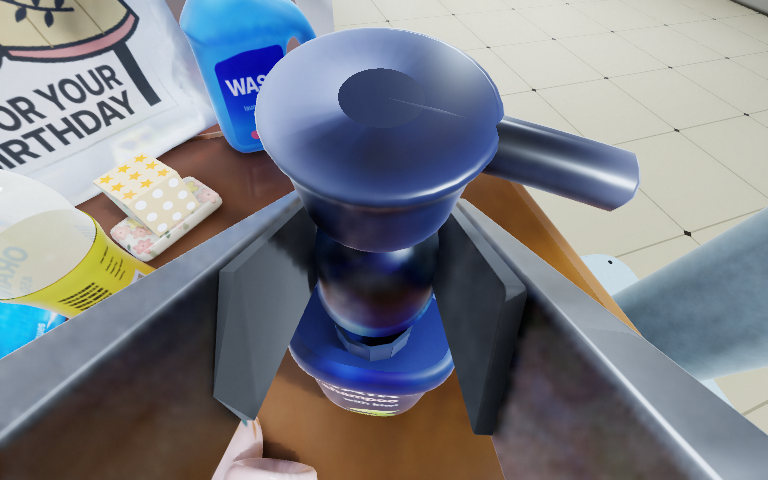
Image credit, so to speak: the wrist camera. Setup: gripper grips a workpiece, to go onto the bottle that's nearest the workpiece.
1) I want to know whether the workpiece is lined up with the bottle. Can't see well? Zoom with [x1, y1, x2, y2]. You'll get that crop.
[110, 0, 580, 470]
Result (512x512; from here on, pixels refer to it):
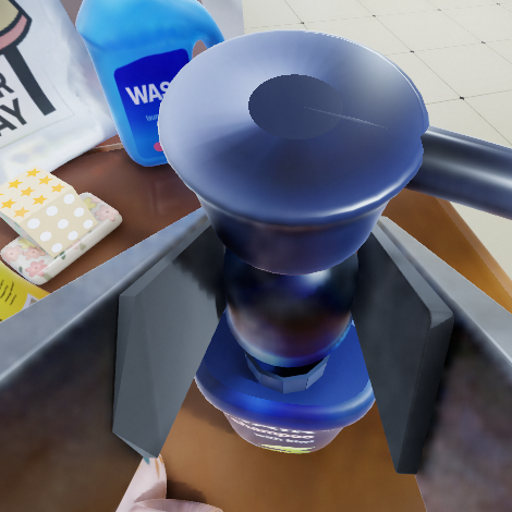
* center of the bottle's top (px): (288, 334)
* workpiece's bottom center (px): (290, 300)
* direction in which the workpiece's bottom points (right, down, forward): [-0.03, 0.45, 0.89]
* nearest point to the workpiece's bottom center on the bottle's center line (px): (289, 317)
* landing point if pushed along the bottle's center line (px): (289, 318)
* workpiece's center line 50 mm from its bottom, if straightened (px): (295, 184)

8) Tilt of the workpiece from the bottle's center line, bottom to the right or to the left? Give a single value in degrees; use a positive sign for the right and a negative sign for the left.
0

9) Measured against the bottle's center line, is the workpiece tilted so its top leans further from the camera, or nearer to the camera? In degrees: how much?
nearer, 7 deg

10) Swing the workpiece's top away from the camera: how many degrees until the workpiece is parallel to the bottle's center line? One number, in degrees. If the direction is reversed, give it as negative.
7

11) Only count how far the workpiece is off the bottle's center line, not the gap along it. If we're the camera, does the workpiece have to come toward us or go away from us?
toward us
